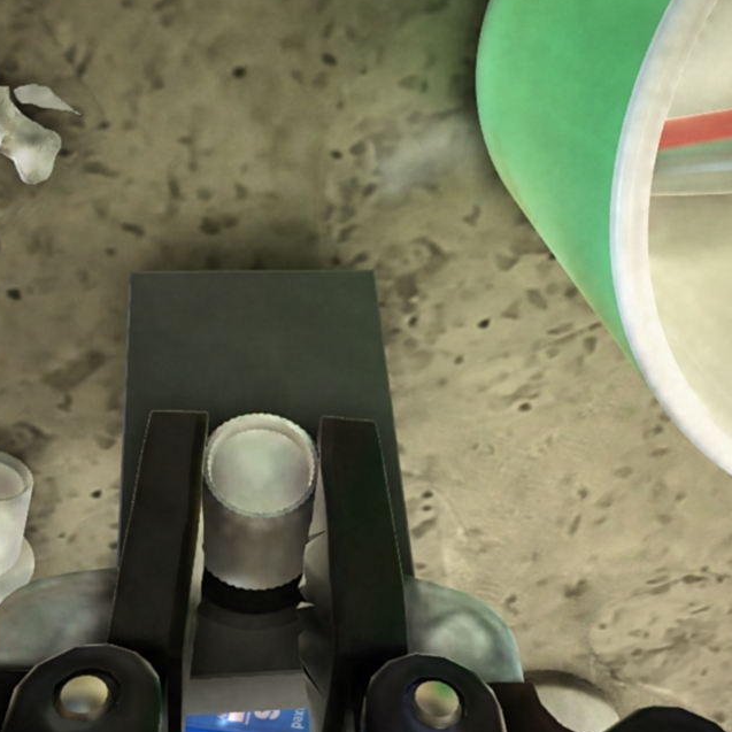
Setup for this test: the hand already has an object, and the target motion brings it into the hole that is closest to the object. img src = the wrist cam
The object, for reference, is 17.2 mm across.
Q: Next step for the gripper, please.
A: Swing the object's rear end 4 deg toward the camera, pivoting on its leading end. Then push it straight in.
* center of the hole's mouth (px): (255, 541)
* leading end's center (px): (256, 530)
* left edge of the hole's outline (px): (180, 537)
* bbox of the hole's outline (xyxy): [179, 474, 328, 614]
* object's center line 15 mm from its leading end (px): (261, 475)
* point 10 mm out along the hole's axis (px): (256, 512)
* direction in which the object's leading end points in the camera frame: [-0.09, 0.59, 0.80]
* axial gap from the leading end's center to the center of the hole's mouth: 3.1 mm
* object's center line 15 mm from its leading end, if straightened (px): (259, 483)
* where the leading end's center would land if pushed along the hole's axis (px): (256, 539)
